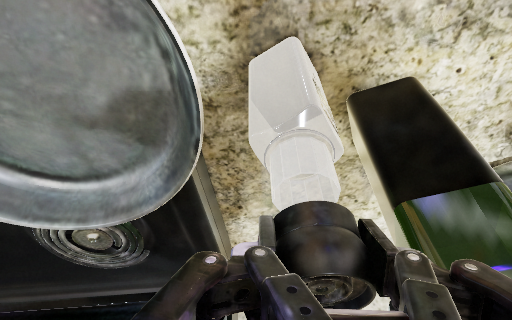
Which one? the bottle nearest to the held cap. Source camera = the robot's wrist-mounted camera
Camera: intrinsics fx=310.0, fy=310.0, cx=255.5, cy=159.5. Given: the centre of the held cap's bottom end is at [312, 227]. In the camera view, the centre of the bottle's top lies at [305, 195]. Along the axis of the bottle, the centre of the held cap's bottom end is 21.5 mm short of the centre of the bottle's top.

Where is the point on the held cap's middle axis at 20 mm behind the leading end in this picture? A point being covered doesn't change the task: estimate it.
[317, 260]

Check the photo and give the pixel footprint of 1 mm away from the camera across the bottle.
1.1

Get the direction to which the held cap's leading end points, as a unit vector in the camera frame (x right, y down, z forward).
[0.00, -0.68, 0.74]

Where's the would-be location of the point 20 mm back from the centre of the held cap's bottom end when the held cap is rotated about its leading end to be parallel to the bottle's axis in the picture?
[317, 260]

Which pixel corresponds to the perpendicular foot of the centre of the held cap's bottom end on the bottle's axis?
[311, 225]

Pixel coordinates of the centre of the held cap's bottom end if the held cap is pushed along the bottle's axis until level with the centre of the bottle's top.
[306, 197]
